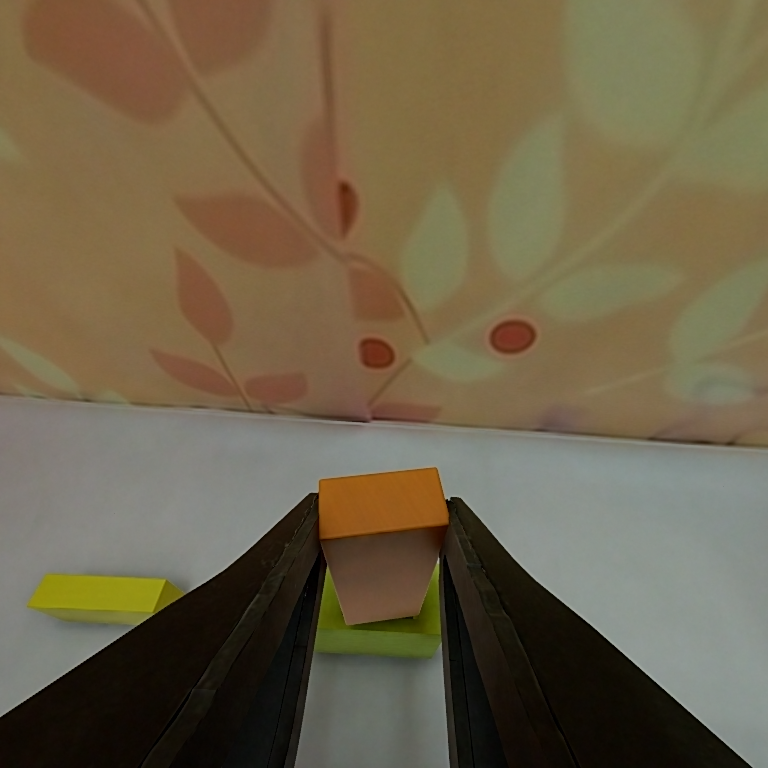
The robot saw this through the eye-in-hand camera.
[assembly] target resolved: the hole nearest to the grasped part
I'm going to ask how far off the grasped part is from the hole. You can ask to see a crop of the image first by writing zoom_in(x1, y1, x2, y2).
zoom_in(240, 460, 480, 700)
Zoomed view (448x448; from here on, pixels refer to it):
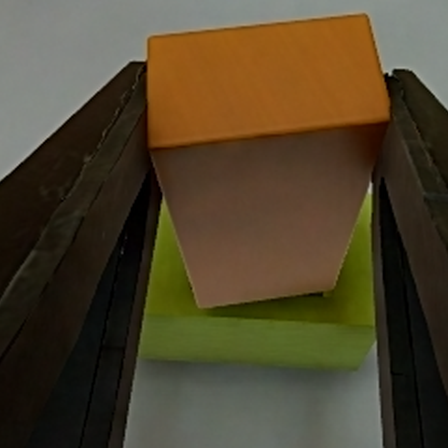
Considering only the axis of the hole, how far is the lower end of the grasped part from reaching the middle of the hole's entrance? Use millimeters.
Can't tell exactly when looking along the axis: about 0 to 13 mm. A look from the side would settle it.
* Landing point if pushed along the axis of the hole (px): x=262, y=264
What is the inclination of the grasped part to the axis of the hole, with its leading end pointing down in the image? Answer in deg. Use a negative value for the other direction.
-1
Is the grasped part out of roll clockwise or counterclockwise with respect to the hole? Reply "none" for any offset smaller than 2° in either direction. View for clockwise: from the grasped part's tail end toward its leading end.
Counterclockwise
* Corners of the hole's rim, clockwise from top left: x=198, y=206, x=333, y=213, x=334, y=297, x=189, y=289
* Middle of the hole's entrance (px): x=263, y=250
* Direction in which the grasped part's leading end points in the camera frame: [-0.01, 0.68, 0.73]
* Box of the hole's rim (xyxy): [189, 206, 334, 297]
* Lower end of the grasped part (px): x=262, y=261
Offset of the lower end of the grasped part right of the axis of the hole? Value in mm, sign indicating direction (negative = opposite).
-0.2
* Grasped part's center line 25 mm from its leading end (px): x=263, y=227
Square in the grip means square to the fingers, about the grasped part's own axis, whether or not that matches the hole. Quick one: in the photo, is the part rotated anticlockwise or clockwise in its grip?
It's rotated anticlockwise in its grip.
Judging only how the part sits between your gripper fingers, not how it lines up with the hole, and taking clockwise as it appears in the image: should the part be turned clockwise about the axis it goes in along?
Yes
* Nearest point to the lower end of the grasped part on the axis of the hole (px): x=263, y=247
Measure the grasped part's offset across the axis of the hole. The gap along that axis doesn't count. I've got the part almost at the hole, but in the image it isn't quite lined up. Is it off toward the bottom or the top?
bottom
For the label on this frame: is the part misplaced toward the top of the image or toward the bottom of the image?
Bottom
